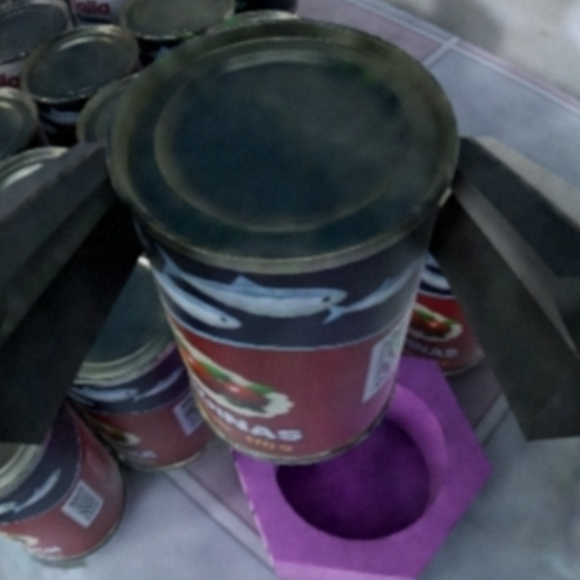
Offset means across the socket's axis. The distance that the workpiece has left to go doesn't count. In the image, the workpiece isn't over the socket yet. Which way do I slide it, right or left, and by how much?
Right, 22.1 mm

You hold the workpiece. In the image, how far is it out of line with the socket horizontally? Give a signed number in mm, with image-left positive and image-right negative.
+22.1 mm

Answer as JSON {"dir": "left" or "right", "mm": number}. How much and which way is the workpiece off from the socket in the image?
{"dir": "left", "mm": 22.1}

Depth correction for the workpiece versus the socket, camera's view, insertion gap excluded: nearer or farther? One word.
nearer
